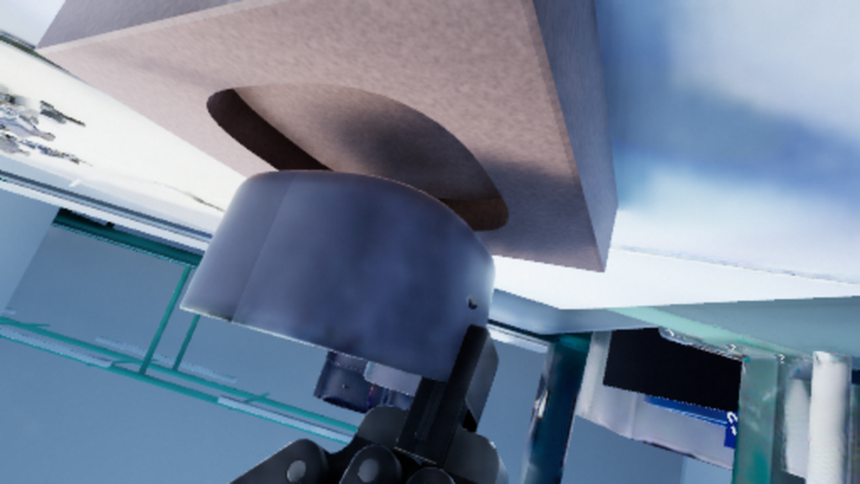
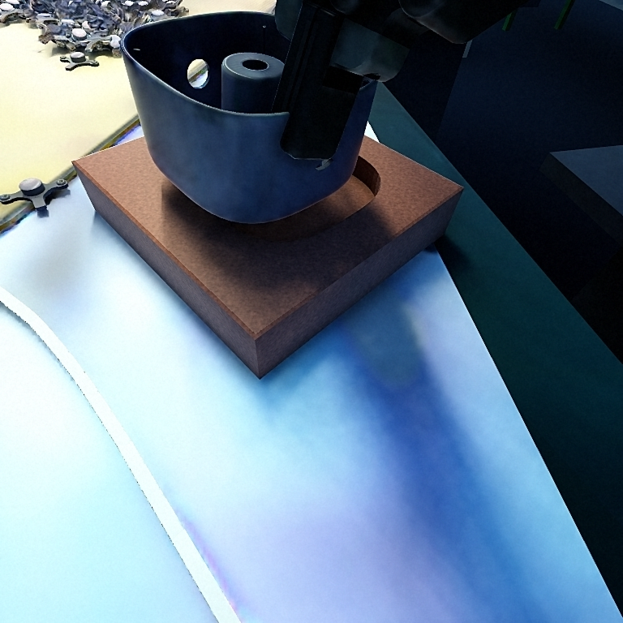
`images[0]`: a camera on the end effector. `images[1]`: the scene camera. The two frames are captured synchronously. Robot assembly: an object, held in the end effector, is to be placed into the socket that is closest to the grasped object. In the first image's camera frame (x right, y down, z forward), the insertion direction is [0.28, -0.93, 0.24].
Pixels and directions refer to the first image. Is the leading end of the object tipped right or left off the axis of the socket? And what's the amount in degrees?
1° left
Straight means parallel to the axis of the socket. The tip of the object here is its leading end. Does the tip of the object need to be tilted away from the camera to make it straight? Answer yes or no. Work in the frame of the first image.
no
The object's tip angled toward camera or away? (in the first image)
away
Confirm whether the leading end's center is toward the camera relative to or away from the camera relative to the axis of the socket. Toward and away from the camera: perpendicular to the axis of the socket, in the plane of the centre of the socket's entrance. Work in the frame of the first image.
Away
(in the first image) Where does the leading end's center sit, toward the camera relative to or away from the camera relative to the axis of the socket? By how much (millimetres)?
13.0 mm away
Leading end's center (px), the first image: [377, 224]
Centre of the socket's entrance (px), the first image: [366, 174]
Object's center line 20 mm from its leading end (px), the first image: [359, 280]
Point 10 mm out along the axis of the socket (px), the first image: [356, 203]
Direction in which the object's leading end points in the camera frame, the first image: [0.26, -0.92, 0.30]
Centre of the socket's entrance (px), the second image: [283, 174]
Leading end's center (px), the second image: [254, 163]
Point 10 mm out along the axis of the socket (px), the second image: [283, 155]
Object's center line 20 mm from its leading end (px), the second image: [254, 119]
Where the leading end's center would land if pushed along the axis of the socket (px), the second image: [256, 184]
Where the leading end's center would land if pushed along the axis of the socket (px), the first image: [387, 195]
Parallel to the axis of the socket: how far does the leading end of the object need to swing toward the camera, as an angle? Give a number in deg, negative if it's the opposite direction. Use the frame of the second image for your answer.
1
